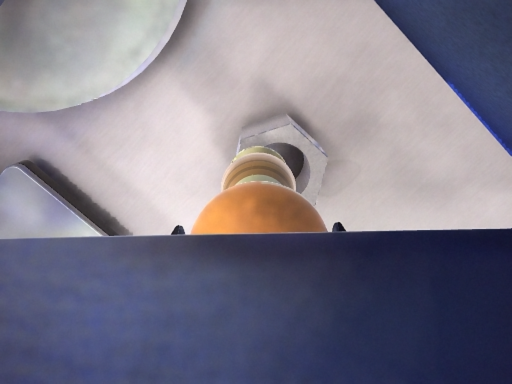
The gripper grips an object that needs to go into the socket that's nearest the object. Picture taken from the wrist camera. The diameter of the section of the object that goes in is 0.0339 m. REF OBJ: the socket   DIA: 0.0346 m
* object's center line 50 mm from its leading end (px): (258, 213)
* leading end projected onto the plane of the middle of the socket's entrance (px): (257, 163)
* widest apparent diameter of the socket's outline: 63 px
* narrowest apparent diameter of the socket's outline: 60 px
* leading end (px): (258, 175)
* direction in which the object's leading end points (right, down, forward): [0.00, -0.33, 0.94]
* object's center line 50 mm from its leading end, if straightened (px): (261, 211)

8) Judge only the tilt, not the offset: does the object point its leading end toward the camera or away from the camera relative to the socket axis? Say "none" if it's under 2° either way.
none
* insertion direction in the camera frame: [-0.02, -0.32, 0.95]
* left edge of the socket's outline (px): (248, 178)

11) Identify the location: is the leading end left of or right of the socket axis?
left

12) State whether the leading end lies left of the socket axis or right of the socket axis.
left
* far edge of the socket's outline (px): (283, 202)

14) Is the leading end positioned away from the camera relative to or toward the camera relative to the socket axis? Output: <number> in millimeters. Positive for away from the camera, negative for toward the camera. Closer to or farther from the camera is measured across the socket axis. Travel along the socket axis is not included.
-7.5

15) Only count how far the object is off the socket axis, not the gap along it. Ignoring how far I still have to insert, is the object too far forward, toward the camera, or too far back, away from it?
It's too far forward.
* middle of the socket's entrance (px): (279, 173)
